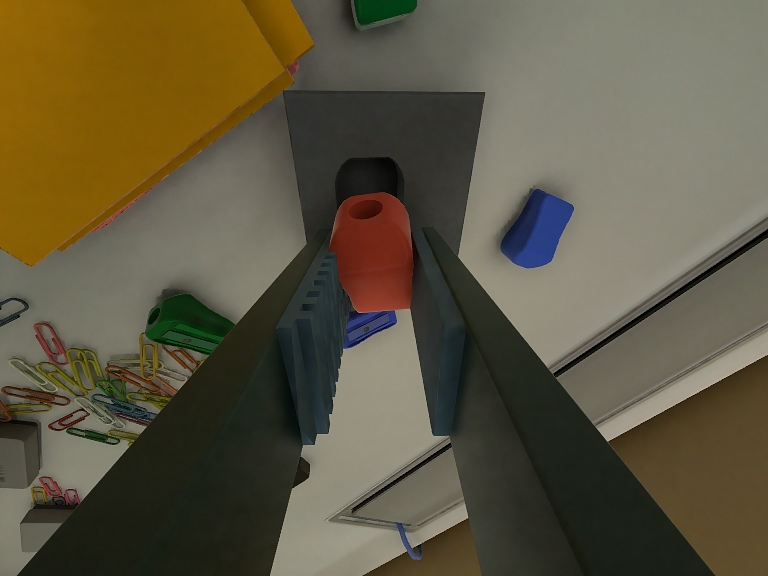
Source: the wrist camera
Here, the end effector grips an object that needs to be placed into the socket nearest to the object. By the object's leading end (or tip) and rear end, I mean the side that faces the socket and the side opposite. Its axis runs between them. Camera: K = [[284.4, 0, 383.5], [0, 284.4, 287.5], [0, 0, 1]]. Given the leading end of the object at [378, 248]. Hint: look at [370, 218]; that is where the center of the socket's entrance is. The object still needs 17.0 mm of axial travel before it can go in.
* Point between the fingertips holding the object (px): [377, 269]
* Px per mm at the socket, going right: 3.0
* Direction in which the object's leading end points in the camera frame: [0.01, -0.74, 0.68]
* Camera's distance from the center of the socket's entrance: 9.8 cm
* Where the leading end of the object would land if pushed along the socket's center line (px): [371, 226]
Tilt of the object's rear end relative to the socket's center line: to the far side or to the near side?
Far side
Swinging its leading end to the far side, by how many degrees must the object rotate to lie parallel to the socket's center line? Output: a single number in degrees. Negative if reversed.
11
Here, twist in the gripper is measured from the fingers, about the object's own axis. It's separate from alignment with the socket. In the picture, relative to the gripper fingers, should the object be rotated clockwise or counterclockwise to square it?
It should be rotated clockwise.
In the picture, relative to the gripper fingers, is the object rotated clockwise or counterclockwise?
It's rotated counterclockwise.
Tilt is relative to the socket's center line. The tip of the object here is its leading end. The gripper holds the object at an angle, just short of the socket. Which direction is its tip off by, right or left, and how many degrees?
Right, 13 degrees
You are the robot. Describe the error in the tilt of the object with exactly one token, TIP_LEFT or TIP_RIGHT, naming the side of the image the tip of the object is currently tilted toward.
TIP_RIGHT
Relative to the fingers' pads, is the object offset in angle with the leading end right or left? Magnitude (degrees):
Right, 1 degree
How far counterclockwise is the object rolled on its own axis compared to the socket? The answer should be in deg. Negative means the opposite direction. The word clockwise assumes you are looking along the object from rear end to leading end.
10
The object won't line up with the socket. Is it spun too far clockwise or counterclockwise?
It's spun 10° too far counterclockwise.
